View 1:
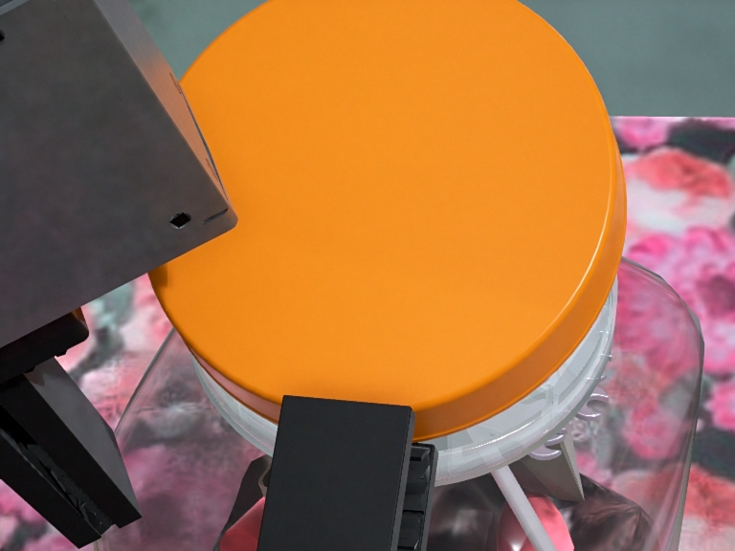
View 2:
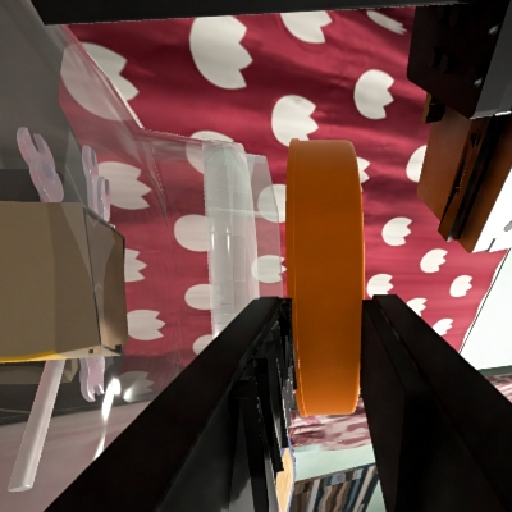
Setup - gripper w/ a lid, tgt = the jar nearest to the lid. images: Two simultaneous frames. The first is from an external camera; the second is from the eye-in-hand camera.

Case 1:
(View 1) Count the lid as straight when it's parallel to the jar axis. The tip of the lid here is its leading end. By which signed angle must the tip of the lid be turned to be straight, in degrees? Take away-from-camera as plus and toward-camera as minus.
-18°
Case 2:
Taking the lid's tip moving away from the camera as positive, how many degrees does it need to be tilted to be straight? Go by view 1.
-18°
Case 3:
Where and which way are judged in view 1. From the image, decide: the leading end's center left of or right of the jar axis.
left
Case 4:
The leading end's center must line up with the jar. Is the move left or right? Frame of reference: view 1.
right
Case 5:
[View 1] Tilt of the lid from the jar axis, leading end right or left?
right
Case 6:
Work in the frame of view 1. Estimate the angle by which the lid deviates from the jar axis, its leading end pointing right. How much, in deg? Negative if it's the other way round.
9
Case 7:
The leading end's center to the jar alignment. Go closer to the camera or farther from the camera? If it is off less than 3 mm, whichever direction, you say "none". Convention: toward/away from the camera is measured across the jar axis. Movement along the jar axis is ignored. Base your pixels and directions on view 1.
none
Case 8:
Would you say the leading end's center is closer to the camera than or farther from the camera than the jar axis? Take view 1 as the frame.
closer
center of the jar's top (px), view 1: (397, 261)
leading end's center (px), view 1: (387, 215)
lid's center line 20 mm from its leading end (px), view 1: (371, 183)
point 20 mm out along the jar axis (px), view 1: (395, 208)
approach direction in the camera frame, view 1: [0.04, 0.63, 0.78]
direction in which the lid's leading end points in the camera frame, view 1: [0.19, 0.35, 0.92]
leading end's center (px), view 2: (301, 287)
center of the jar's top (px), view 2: (257, 290)
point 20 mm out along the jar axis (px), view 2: (301, 289)
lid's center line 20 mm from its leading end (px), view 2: (345, 286)
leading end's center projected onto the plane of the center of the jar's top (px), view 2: (258, 287)
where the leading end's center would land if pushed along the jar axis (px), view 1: (389, 267)
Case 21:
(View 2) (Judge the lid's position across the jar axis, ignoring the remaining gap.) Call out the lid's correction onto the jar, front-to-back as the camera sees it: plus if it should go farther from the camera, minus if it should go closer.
+2.3 mm
